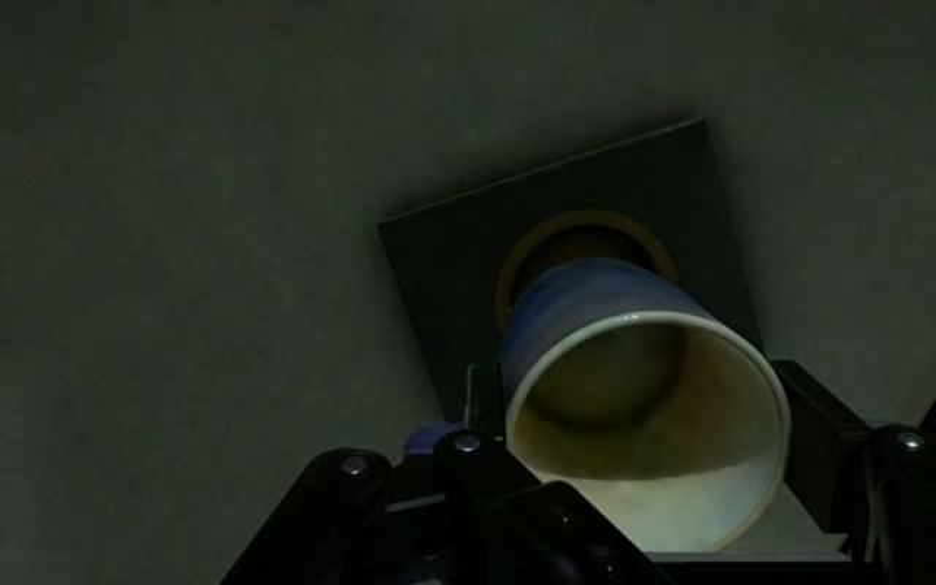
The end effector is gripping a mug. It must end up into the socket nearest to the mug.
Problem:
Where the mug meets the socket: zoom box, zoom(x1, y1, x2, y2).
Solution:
zoom(350, 50, 800, 500)
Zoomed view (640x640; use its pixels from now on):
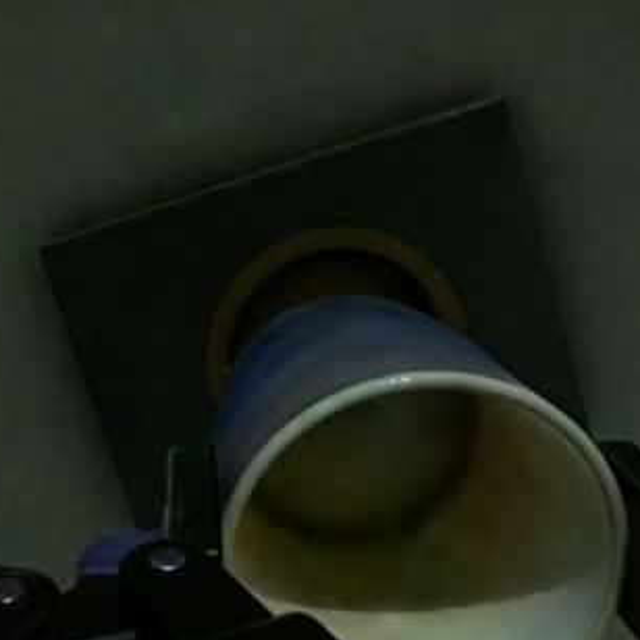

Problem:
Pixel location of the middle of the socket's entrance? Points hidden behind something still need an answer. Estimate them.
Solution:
(337, 357)

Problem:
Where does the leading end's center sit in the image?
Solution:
(344, 416)

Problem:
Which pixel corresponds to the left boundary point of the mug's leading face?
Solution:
(217, 416)

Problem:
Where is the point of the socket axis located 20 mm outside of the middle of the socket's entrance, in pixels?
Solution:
(347, 374)

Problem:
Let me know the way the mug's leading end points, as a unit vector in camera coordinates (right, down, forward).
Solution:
[0.00, -0.28, 0.96]

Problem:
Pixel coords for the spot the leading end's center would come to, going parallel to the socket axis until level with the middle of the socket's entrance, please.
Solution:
(311, 351)

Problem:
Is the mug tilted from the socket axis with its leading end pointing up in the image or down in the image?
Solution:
up

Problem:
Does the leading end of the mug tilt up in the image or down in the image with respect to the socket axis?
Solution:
up

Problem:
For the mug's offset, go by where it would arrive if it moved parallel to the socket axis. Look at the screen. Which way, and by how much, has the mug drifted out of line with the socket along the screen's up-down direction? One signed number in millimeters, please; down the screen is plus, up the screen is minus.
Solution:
-1.9 mm

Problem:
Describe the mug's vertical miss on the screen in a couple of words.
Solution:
Too far up

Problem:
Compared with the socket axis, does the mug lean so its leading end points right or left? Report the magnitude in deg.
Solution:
2° left

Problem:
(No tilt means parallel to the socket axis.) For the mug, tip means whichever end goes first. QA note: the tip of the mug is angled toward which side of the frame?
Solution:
Left

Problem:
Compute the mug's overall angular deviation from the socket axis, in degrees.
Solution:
5
